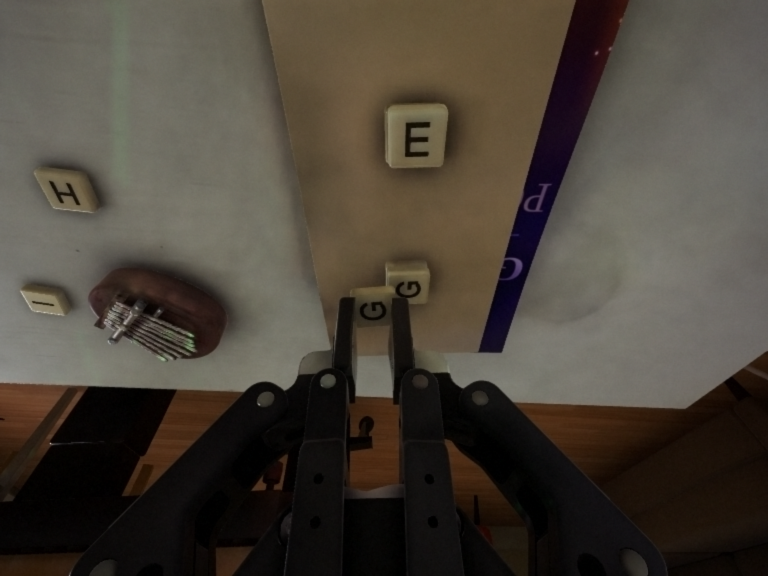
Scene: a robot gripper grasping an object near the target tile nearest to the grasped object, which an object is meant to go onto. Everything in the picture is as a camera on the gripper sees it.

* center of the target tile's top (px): [408, 290]
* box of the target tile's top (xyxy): [387, 274, 430, 305]
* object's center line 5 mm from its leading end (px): [374, 311]
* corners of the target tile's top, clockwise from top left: [387, 275], [430, 274], [427, 304], [387, 305]
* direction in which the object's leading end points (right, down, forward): [-0.02, -0.58, 0.81]
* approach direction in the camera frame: [-0.02, -0.67, 0.74]
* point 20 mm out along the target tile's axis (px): [412, 322]

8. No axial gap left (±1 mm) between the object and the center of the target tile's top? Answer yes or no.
no
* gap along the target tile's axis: 8.5 mm
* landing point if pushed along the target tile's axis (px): [374, 291]
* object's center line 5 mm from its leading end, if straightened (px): [374, 312]

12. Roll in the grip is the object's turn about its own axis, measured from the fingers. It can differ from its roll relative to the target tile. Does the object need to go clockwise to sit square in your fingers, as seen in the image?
Yes

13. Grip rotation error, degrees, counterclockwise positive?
+5°

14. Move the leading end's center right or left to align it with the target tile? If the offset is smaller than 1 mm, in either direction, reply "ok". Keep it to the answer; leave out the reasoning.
right

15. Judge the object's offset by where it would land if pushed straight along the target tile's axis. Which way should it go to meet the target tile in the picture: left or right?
Right

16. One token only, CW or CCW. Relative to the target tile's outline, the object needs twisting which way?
CW

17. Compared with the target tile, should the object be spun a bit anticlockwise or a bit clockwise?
clockwise

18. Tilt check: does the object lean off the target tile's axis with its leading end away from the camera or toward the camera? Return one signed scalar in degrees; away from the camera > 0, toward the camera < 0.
+6
